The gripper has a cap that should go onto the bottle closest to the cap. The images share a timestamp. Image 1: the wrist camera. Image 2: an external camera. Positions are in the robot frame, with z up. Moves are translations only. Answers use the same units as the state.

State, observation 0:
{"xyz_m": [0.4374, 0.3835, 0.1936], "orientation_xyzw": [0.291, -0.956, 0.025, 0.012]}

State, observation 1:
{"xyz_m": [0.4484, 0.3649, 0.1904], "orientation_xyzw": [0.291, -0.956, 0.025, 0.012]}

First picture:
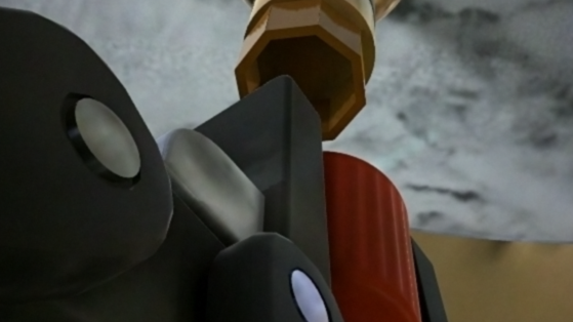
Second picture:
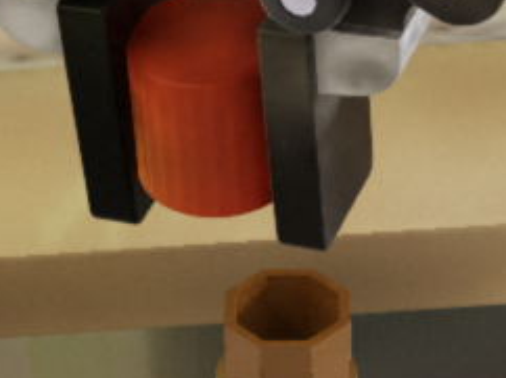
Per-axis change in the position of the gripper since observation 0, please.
[0.0110, -0.0186, -0.0032]
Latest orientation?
[0.291, -0.956, 0.025, 0.012]
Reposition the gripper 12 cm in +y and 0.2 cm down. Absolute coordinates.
[0.4484, 0.4849, 0.1884]
